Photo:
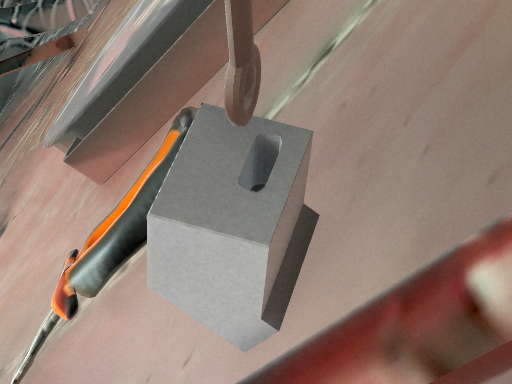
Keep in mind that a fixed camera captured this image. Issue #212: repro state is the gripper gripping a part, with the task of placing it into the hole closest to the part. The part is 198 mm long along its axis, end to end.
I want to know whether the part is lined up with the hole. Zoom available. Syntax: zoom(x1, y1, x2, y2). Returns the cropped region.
zoom(120, 0, 360, 240)
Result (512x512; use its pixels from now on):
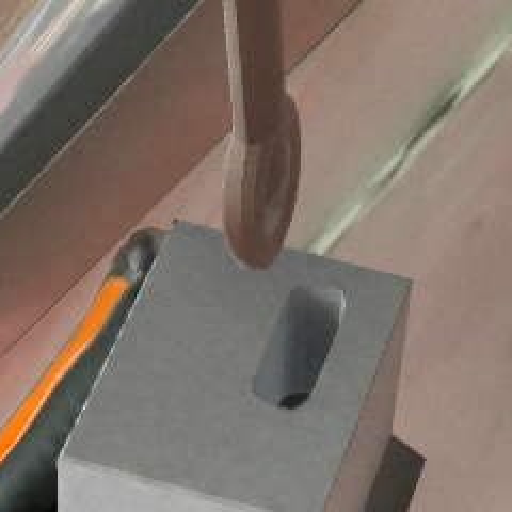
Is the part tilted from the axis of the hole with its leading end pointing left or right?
Right
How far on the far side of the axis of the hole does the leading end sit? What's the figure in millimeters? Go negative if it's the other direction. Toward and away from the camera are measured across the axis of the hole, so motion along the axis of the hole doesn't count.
3.3
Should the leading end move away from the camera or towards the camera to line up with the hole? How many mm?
3.3 mm towards
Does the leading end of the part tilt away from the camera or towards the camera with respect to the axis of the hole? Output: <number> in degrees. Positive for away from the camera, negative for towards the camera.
-3
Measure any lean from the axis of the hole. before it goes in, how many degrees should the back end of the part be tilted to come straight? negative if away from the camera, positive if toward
+3°
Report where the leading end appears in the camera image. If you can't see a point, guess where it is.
(267, 254)
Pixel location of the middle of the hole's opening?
(299, 343)
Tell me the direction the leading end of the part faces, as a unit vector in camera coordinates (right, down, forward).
[0.04, 0.72, 0.70]
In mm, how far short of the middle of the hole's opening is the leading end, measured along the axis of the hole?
16.4 mm
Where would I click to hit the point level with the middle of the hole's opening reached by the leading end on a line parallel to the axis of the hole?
(261, 326)
